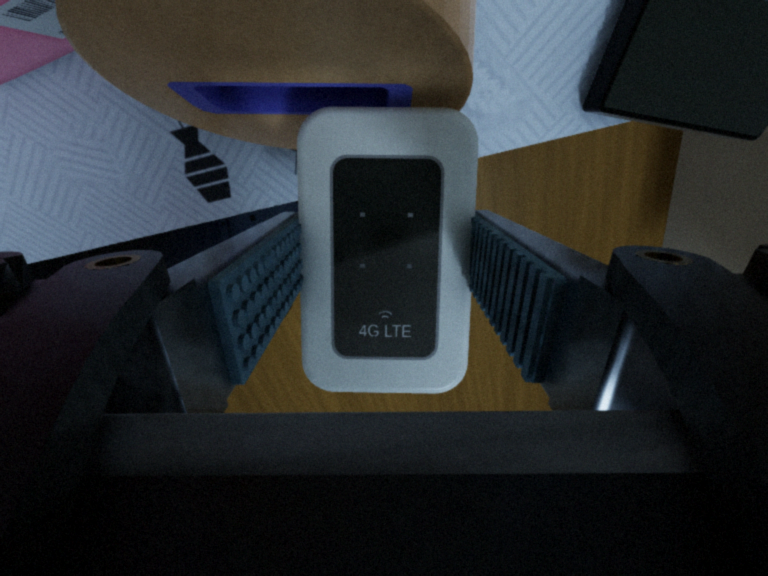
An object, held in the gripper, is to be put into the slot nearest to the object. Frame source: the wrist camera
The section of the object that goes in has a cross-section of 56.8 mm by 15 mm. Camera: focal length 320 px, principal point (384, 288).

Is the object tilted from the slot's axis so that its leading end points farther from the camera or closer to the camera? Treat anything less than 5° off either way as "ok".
ok

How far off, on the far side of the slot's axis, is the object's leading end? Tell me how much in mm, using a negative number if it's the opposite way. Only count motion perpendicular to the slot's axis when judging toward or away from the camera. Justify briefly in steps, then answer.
Leading end at (387, 113), slot at (297, 100)
Gap along the axis ≈ 3.8 mm
Pushed straight in, it lands at (388, 101)
Its miss has a component of 6.1 px closer to the camera
Scale that way ≈ 1.43 px/mm
Offset = 6.1 / 1.43 = 4.3 mm
So: -4.3

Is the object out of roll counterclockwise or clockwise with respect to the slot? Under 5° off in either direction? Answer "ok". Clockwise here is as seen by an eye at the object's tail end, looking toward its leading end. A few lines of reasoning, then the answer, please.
Across its leading end, its midline runs from (317, 112) to (458, 114)
Matched to the slot, that would run from (317, 113) to (458, 113)
So it's rolled about 0°
So: ok
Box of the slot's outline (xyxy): [198, 85, 389, 112]
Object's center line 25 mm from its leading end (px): (386, 193)
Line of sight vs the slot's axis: 67°
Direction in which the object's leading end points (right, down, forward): [0.01, -0.99, -0.13]
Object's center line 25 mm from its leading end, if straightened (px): (386, 193)
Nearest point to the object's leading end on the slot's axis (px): (297, 112)
